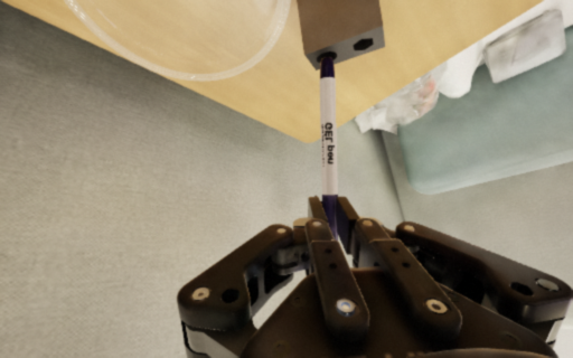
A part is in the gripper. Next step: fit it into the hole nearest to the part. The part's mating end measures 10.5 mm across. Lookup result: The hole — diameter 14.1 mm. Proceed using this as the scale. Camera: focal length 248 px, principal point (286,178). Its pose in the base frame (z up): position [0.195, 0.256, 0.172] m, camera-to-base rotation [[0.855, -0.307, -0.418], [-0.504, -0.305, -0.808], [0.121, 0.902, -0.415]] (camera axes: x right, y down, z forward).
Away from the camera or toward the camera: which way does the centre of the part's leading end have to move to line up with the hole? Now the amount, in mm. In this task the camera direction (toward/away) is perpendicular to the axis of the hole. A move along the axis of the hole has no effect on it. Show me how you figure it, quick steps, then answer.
Leading end at (326,57), hole at (326,57)
Gap along the axis ≈ 2.4 mm
Pushed straight in, it lands at (326,54)
Its miss has a component of 3.4 px toward the camera
Scale that way ≈ 0.79 px/mm
Offset = 3.4 / 0.79 = 4.3 mm
So: 4.3 mm away

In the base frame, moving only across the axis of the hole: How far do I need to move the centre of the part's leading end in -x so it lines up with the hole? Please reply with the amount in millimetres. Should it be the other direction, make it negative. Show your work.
Move right ≈ -0.1 mm, along [0.96, -0.26, 0.08]
Move away from the camera ≈ 4.3 mm, along [-0.22, -0.92, -0.34]
x: -0.1 × 0.96 + 4.3 × -0.22 = -1.0 mm
So: 1.0

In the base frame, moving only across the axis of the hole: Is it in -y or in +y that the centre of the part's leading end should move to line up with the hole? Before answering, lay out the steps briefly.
Move right ≈ -0.1 mm, along [0.96, -0.26, 0.08]
Move away from the camera ≈ 4.3 mm, along [-0.22, -0.92, -0.34]
y: -0.1 × -0.26 + 4.3 × -0.92 = -3.9 mm
So: -y

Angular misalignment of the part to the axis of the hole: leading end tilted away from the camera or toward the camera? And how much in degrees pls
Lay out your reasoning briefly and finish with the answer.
If it were straight, the part would be seen about 61° from end-on
It's seen about 67° from end-on
Its tail end leans 67 - 61 = 6° away from the camera, so its leading end points toward the camera
So: 6 degrees toward

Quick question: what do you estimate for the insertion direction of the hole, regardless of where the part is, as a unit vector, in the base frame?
[0.16, 0.30, -0.94]

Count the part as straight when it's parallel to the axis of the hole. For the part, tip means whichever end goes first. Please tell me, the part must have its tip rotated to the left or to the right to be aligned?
To the left.

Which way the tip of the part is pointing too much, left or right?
It points too much to the right.

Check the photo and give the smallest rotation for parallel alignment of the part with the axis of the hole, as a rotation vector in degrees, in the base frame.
[-3, 8, 2]

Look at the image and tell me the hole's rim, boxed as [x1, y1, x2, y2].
[316, 51, 337, 63]

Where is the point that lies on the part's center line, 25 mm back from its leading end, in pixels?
(327,95)

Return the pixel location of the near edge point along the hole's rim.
(325,52)

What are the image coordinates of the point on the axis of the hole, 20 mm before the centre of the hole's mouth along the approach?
(330,86)

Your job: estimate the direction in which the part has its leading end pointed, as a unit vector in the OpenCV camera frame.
[-0.02, -1.00, -0.04]
